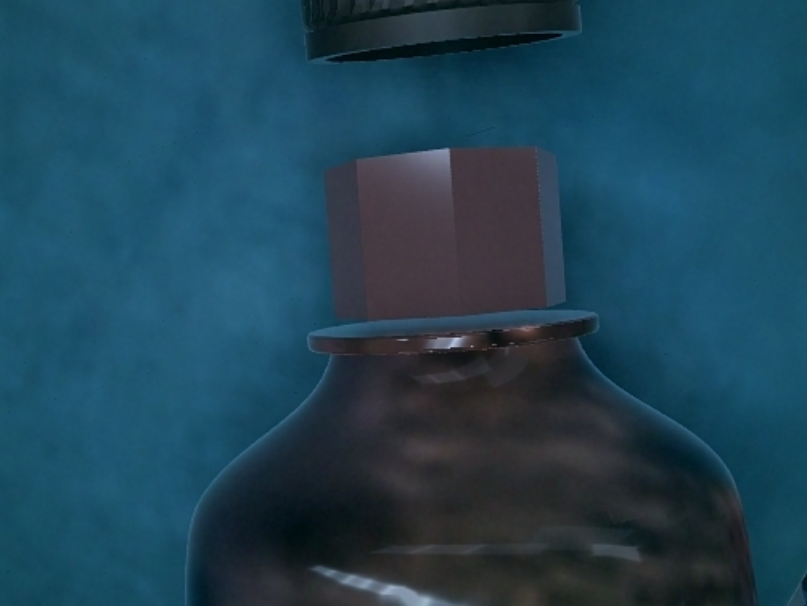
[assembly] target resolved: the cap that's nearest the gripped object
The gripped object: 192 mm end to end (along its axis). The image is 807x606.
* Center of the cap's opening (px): [443, 48]
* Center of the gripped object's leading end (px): [440, 162]
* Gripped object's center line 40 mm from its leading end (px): [466, 525]
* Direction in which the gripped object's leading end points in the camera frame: [-0.07, -1.00, -0.04]
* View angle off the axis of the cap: 87°
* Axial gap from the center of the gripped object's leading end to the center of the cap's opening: 12.3 mm
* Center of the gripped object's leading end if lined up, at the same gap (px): [453, 157]
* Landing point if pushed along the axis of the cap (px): [429, 46]
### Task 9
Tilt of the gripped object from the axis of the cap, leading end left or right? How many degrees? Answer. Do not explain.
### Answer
Right, 1°
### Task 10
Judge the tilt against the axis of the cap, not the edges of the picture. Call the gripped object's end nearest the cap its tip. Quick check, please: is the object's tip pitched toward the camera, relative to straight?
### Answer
No
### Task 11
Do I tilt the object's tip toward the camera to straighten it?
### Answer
Yes.
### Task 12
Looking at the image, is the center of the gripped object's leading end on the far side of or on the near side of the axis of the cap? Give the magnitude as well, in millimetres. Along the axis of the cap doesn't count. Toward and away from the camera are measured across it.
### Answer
Hard to tell from this view: probably between 9.0 mm to the near side and 5.0 mm to the far side. A closer look or another angle would help.
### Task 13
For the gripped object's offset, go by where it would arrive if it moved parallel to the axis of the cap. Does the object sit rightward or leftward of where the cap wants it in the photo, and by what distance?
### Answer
Leftward, 1.6 mm
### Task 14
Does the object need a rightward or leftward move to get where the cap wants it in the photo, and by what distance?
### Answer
Rightward, 1.6 mm
